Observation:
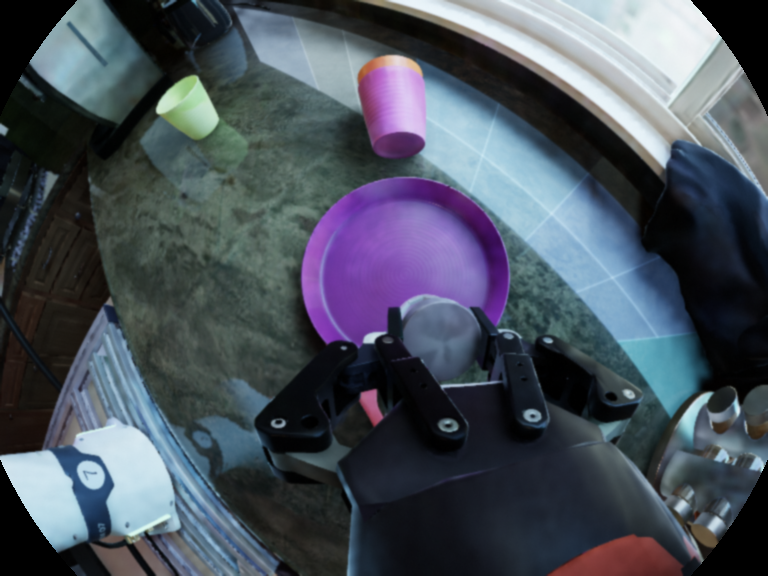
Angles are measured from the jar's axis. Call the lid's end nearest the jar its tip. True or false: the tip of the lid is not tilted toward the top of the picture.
False
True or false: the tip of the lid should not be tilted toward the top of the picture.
True
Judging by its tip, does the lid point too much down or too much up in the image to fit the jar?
up
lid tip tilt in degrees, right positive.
-5
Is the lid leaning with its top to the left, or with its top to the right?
Top to the right
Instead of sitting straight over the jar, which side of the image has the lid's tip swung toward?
Left
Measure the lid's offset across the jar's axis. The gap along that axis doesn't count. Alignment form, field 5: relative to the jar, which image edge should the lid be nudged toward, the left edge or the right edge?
Left edge
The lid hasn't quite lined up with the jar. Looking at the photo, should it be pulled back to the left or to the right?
It should be pulled back to the left.
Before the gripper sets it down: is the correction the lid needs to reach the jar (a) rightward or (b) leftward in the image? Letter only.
b
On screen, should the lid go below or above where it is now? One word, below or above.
above
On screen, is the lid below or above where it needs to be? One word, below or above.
below
